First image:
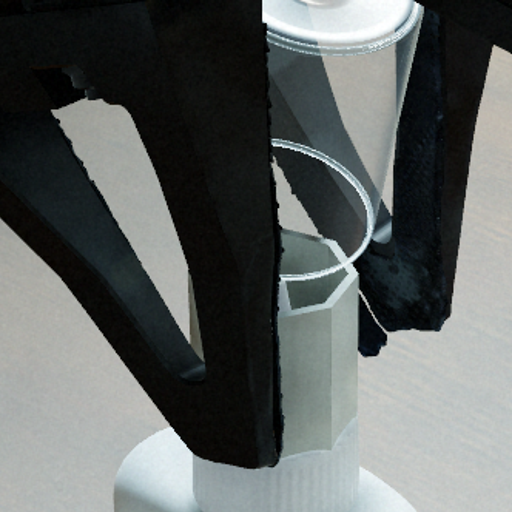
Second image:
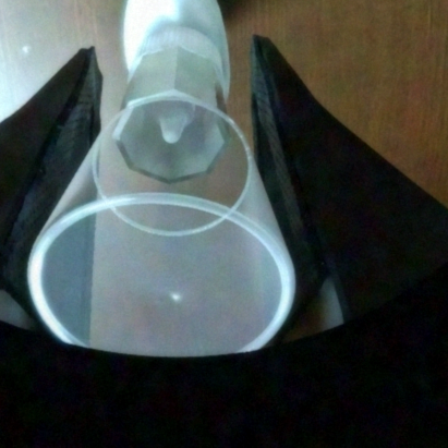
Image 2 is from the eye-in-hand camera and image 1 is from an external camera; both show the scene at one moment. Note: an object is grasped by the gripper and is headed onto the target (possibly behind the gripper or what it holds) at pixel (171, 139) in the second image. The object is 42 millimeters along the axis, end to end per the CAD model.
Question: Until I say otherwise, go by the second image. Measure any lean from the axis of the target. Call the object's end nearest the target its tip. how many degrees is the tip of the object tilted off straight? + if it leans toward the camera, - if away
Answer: -14°
